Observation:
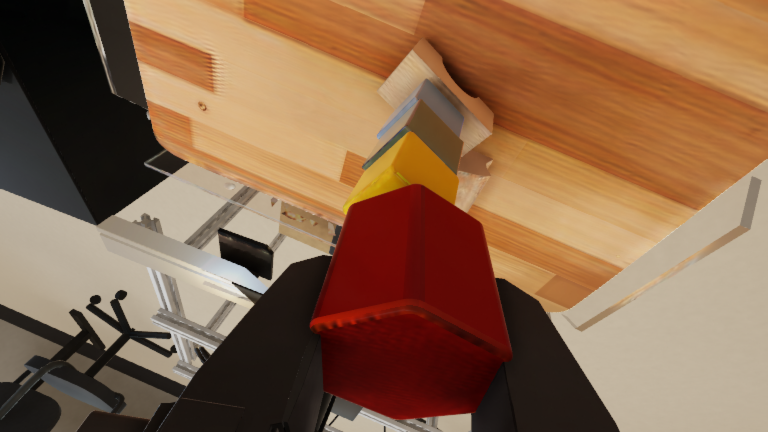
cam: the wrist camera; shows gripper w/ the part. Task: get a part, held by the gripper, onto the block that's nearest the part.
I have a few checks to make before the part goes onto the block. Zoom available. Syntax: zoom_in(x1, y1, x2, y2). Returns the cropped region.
zoom_in(200, 10, 610, 420)
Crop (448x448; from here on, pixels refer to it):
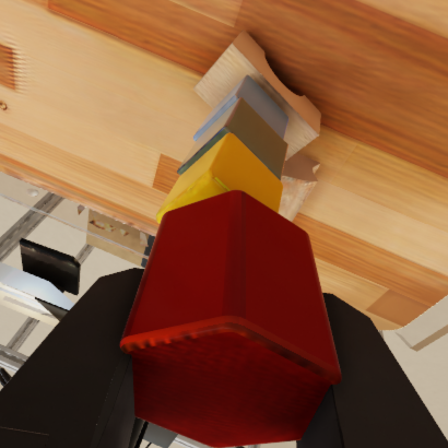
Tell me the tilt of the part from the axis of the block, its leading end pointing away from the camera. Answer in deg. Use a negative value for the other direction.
+7
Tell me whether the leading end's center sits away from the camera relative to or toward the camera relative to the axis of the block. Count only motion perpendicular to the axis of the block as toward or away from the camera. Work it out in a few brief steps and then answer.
Leading end at (229, 253), block at (211, 227)
Gap along the axis ≈ 16.5 mm
Pushed straight on, it lands at (241, 217)
Its miss has a component of 19.4 px toward the camera
Scale that way ≈ 2.4 px/mm
Offset = 19.4 / 2.4 = 8.1 mm
Answer: toward
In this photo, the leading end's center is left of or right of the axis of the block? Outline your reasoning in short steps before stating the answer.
Leading end at (229, 253), block at (211, 227)
Gap along the axis ≈ 16.5 mm
Pushed straight on, it lands at (241, 217)
Its miss has a component of 25.1 px right
Scale that way ≈ 3.18 px/mm
Offset = 25.1 / 3.18 = 7.9 mm
Answer: right
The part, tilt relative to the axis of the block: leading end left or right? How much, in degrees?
left, 9°
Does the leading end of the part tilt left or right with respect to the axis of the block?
left
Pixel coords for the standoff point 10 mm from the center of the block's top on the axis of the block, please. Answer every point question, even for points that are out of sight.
(202, 247)
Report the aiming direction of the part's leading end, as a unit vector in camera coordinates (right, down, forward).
[0.10, -0.58, 0.81]
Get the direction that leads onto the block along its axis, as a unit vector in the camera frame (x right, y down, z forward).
[0.28, -0.62, 0.73]
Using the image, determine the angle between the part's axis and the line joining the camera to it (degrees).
40°
